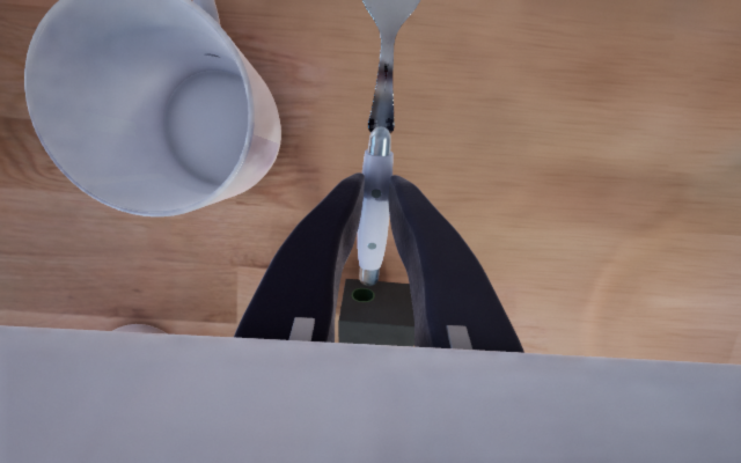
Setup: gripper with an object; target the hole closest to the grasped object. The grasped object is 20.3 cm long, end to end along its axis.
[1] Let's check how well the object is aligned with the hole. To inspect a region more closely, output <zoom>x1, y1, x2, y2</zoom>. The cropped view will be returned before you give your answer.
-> <zoom>310, 200, 430, 320</zoom>
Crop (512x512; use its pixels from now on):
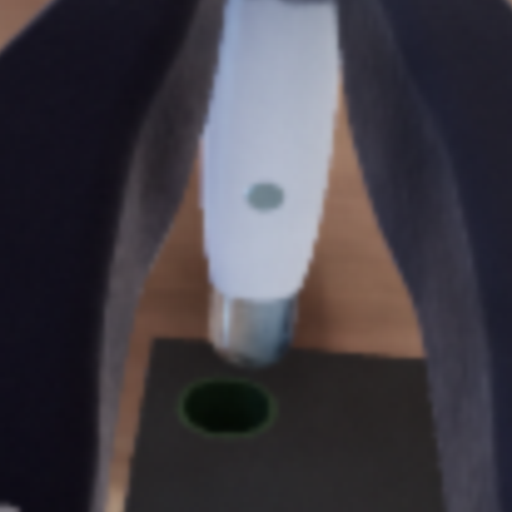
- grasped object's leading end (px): [250, 360]
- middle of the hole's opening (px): [226, 407]
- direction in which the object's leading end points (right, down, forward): [-0.06, 0.79, 0.60]
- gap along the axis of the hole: 11 mm
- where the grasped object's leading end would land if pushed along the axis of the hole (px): [246, 408]
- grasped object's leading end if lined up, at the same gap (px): [230, 358]
